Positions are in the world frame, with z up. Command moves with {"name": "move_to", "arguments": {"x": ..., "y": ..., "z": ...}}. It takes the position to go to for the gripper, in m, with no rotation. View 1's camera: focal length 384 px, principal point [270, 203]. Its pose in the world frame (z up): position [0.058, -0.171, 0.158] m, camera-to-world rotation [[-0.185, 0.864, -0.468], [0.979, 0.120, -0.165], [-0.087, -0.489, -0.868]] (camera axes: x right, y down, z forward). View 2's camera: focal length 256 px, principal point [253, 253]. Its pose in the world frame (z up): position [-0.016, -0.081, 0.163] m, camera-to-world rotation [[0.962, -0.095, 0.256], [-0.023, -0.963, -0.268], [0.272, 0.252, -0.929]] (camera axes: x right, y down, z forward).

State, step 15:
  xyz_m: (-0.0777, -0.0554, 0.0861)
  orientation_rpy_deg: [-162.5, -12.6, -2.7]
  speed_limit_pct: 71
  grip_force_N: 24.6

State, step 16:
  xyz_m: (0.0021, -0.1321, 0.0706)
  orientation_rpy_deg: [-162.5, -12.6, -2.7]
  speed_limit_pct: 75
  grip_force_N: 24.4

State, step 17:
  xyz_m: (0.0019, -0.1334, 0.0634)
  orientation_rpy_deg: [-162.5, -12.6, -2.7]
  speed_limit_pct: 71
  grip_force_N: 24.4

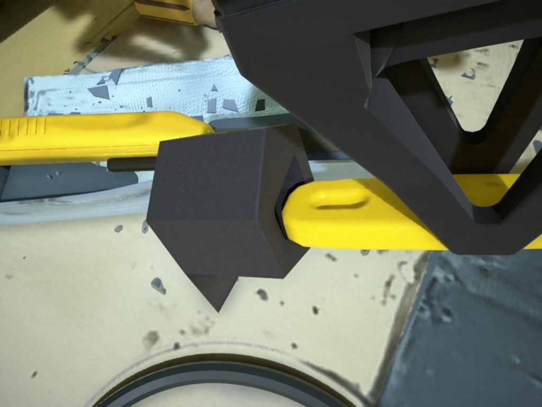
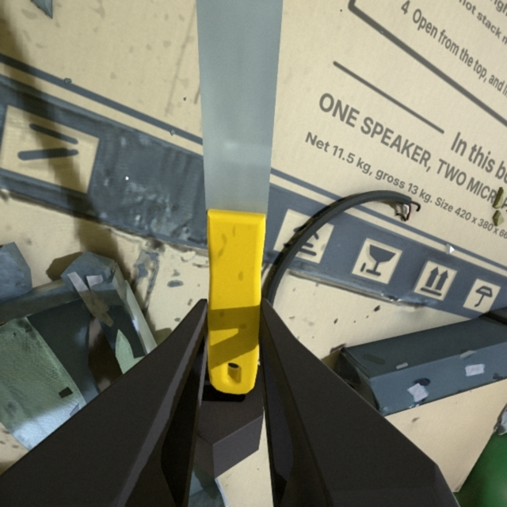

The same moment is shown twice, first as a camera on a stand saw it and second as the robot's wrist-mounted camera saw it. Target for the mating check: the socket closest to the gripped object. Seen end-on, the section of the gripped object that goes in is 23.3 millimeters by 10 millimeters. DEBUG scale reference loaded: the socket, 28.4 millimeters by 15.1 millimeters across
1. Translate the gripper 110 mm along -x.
{"name": "move_to", "arguments": {"x": -0.1081, "y": -0.1334, "z": 0.0634}}
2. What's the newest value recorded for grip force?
24.4 N
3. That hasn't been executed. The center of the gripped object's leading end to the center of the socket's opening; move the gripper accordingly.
{"name": "move_to", "arguments": {"x": -0.0050, "y": -0.1334, "z": 0.0620}}
